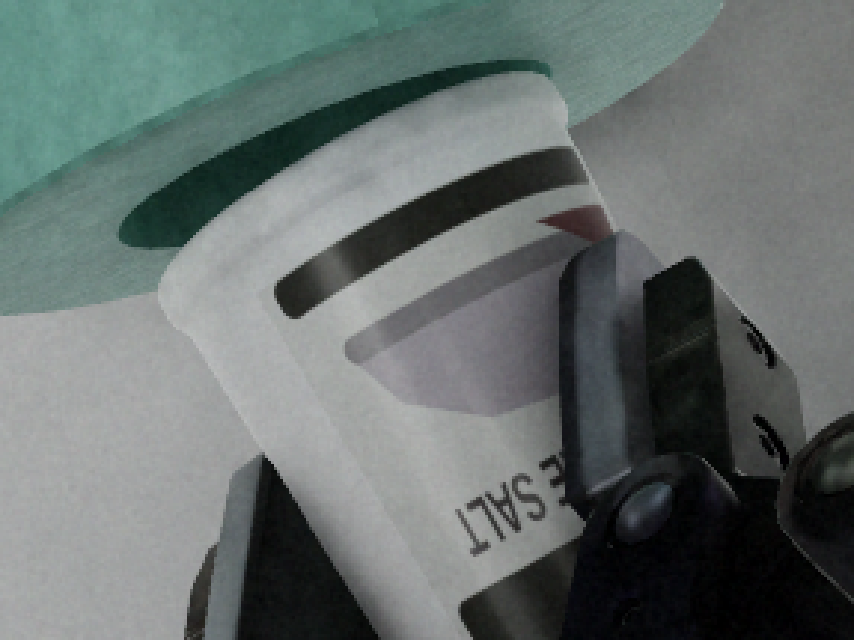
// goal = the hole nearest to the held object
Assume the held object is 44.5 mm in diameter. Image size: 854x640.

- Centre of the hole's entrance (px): (337, 158)
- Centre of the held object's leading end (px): (353, 184)
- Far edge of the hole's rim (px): (353, 197)
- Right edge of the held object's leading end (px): (551, 77)
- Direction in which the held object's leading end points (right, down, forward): [-0.48, -0.87, 0.14]
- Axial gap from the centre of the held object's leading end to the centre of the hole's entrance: 2 mm
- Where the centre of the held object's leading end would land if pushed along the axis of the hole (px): (344, 162)
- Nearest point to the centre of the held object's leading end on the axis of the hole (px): (346, 180)
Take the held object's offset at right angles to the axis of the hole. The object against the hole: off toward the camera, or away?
away
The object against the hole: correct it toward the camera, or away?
toward the camera
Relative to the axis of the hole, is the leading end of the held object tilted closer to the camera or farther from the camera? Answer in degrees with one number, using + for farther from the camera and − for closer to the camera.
1
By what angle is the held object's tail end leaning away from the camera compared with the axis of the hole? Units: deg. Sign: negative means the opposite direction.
-1
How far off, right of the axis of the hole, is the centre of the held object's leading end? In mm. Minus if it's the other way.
0
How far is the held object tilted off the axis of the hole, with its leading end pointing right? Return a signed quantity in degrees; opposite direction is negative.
-7
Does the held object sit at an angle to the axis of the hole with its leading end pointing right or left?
Left
